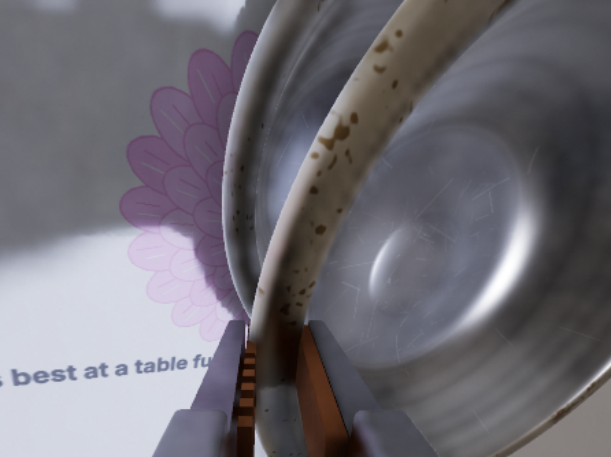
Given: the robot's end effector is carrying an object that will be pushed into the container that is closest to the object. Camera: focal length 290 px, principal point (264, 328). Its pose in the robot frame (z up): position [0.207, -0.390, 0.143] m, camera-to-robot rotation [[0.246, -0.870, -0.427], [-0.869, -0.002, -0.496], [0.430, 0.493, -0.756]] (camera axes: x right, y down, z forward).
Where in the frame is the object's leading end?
(414, 269)
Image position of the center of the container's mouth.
(415, 206)
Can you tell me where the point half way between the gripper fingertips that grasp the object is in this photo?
(275, 348)
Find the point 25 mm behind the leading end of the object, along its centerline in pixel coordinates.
(461, 290)
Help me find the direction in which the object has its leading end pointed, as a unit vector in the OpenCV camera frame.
[-0.31, -0.49, 0.81]
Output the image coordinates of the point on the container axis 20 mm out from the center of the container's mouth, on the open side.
(455, 215)
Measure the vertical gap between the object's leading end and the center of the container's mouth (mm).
15.3 mm
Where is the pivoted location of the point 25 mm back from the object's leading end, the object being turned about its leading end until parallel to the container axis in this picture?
(466, 290)
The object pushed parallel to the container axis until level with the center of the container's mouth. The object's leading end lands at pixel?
(389, 259)
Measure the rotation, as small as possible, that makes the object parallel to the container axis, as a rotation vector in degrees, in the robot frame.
[7, 0, 0]
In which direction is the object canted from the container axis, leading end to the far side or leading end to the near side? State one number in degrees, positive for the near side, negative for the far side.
-7.5
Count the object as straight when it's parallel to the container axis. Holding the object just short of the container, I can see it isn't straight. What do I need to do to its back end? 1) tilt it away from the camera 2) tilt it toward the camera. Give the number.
1
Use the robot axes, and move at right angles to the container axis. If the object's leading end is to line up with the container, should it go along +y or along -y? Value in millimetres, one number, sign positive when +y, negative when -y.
-1.8
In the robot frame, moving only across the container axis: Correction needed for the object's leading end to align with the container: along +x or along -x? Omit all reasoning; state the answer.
+x
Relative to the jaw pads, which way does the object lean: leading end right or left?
Left
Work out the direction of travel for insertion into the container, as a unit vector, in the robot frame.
[0.00, 0.00, -1.00]
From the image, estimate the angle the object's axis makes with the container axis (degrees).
7.5°
